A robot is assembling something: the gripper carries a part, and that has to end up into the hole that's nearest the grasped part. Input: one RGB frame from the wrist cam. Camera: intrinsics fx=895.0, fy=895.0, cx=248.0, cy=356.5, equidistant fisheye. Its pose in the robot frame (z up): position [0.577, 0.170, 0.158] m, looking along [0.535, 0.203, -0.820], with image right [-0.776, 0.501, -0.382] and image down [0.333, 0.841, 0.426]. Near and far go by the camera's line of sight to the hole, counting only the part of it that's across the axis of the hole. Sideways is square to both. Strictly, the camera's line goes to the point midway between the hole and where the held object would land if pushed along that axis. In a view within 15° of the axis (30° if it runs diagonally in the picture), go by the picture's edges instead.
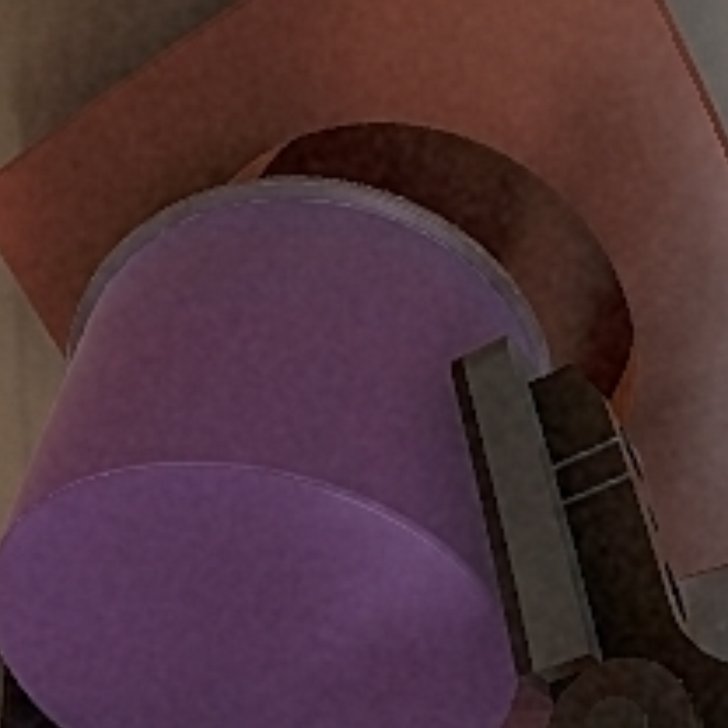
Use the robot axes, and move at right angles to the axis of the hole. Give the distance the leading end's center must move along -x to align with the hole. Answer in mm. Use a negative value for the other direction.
10.2

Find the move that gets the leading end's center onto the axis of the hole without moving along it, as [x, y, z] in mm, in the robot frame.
[-10.2, 2.7, 0.0]

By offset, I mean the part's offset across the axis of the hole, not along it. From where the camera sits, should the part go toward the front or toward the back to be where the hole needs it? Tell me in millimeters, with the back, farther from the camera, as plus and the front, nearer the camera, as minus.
-7.1 mm

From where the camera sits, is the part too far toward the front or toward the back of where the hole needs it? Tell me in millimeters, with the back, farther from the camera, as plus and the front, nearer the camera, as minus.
+7.1 mm

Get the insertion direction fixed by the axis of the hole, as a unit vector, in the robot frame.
[0.00, 0.00, -1.00]

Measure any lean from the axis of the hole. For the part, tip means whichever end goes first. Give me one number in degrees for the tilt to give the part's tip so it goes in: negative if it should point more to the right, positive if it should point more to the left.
-12°

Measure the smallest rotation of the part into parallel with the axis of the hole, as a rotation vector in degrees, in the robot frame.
[10, 8, 0]
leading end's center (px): [306, 407]
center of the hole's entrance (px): [392, 363]
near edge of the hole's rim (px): [519, 163]
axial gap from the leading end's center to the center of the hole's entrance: 13.3 mm
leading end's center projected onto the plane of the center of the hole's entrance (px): [332, 369]
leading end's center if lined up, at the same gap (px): [370, 402]
